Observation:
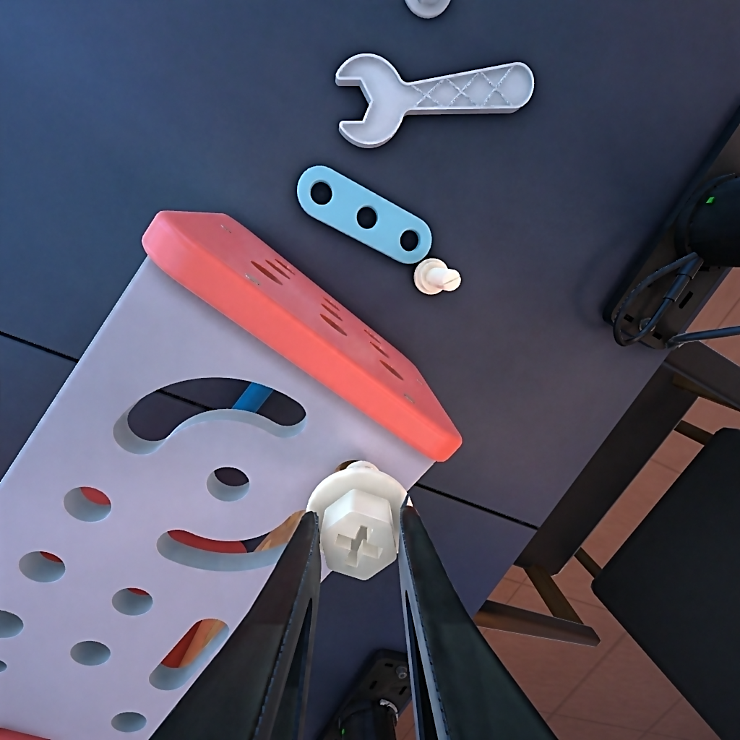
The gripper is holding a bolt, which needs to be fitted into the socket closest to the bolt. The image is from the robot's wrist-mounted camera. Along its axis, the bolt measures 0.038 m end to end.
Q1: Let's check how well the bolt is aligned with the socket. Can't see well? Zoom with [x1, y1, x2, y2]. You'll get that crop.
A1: [250, 390, 480, 620]
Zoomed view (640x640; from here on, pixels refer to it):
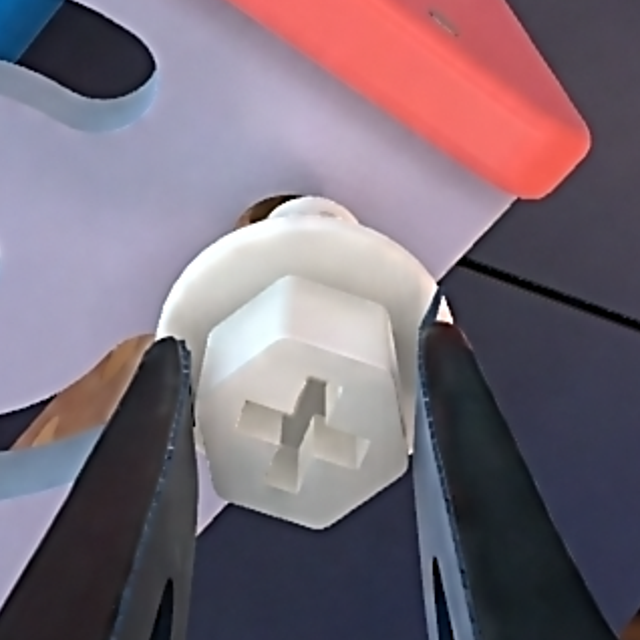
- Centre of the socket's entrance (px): (284, 242)
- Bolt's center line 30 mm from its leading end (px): (301, 382)
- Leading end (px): (309, 235)

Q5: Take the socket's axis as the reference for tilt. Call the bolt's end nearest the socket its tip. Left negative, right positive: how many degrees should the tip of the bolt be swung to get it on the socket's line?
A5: -6°

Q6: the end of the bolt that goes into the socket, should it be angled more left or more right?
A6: left
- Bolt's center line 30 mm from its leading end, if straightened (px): (335, 405)

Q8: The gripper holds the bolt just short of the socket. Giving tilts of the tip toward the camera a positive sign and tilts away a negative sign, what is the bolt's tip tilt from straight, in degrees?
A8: -7°
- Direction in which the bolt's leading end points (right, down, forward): [0.00, -0.21, 0.98]

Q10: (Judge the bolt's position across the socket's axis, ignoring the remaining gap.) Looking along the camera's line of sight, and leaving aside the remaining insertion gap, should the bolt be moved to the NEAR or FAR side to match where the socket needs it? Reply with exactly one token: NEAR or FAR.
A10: FAR

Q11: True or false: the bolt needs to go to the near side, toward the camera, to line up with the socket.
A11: False
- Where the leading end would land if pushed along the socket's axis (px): (306, 217)
